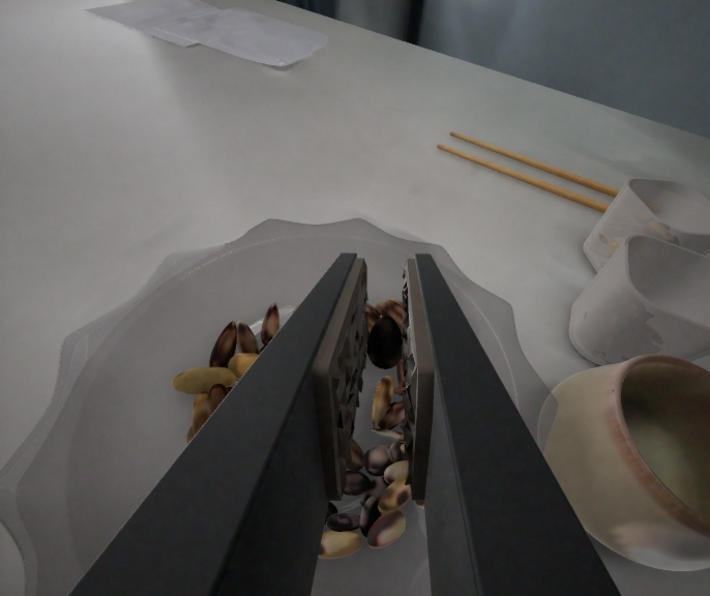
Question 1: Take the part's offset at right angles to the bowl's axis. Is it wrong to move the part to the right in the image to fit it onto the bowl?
Yes
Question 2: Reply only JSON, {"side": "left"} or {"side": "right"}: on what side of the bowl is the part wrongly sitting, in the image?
{"side": "right"}
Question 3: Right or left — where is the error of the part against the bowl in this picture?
Right
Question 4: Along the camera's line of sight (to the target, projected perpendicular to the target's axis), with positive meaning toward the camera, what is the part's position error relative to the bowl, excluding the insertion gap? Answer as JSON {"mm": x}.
{"mm": 7.3}
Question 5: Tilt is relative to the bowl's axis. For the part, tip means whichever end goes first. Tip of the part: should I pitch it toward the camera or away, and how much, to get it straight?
Toward, 24°
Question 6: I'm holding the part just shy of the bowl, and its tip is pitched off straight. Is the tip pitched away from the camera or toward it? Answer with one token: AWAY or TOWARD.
AWAY
